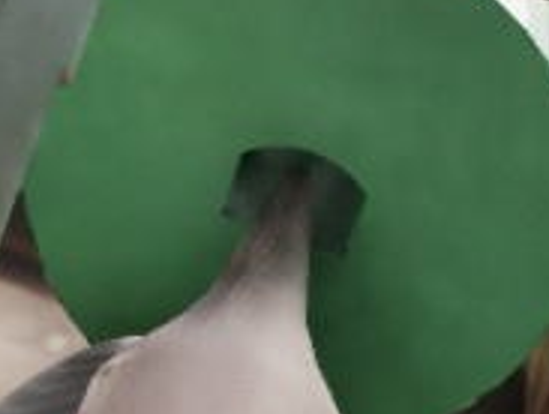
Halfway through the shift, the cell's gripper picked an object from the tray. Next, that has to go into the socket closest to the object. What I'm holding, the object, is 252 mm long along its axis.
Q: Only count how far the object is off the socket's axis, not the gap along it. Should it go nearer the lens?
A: No
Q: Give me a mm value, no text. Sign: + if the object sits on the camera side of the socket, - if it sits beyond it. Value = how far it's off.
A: 1.6
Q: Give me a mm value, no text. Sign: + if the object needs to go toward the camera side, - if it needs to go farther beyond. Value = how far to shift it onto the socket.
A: -1.6
